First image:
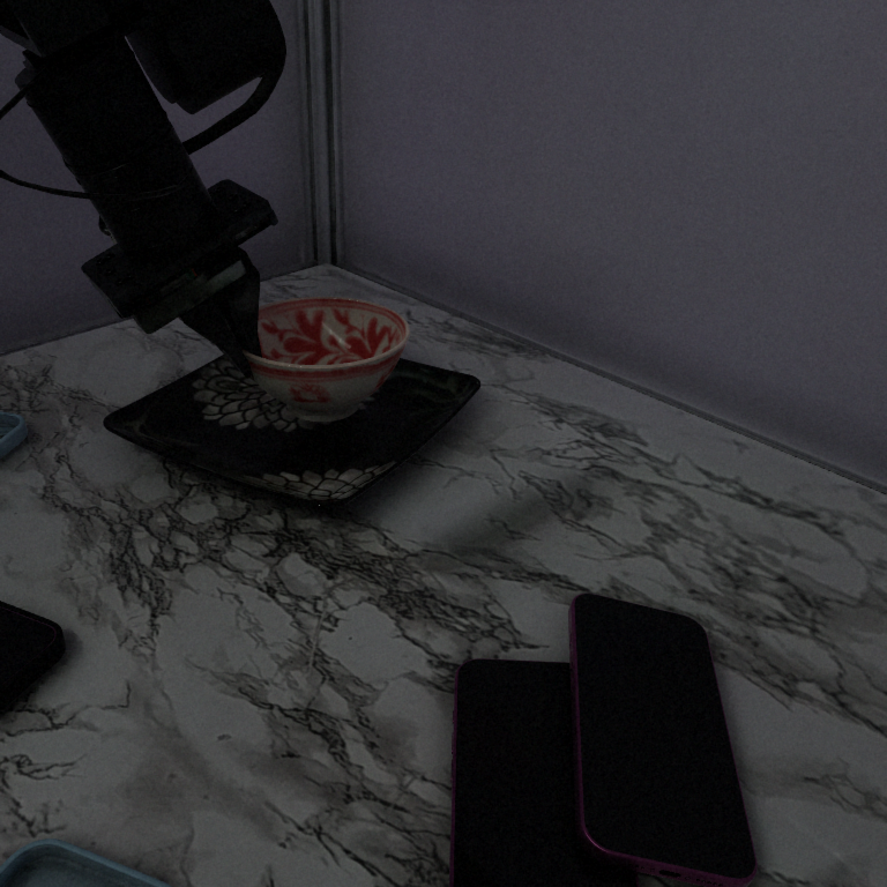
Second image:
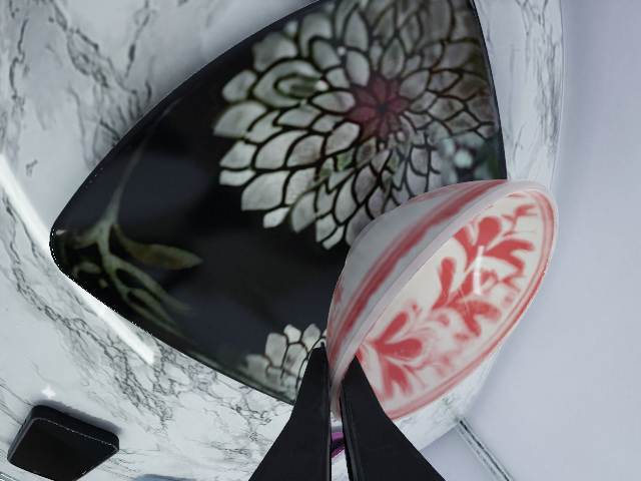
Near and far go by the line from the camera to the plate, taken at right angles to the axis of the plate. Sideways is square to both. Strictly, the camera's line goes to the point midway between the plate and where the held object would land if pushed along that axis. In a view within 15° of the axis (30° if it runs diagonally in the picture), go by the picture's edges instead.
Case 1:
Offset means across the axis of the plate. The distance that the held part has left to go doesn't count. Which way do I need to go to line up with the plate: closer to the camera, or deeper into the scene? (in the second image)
Closer to the camera.
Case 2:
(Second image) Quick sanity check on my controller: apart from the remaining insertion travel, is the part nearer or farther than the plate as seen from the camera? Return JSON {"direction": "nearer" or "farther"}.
{"direction": "farther"}
